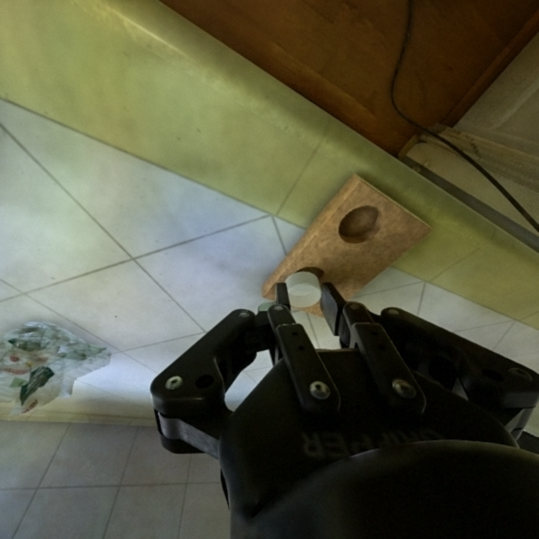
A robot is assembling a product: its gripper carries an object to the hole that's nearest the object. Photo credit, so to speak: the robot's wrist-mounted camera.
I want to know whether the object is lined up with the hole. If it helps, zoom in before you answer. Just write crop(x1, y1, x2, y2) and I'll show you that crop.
crop(250, 230, 350, 330)
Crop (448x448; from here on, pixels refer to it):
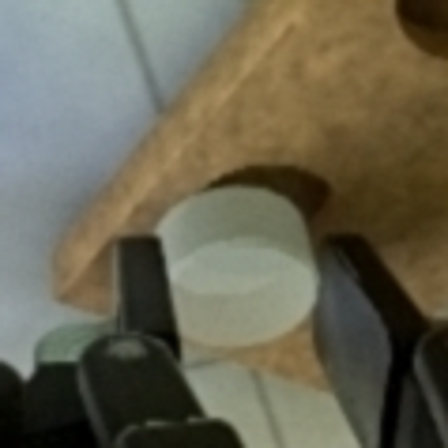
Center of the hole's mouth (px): [259, 223]
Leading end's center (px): [228, 243]
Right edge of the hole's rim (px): [340, 206]
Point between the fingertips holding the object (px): [235, 285]
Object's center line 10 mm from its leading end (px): [236, 286]
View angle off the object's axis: 46°
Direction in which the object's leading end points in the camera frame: [-0.03, -0.66, 0.75]
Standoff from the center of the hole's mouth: 1 mm
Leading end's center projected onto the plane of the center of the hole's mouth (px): [228, 240]
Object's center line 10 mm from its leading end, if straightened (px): [237, 287]
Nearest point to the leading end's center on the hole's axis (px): [260, 226]

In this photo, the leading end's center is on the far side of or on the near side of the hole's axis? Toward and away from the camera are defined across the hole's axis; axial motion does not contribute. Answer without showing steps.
Far side

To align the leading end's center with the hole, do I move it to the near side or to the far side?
Near side

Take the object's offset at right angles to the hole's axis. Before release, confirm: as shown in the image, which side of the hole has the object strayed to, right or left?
Left

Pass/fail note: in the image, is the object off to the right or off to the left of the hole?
Off to the left
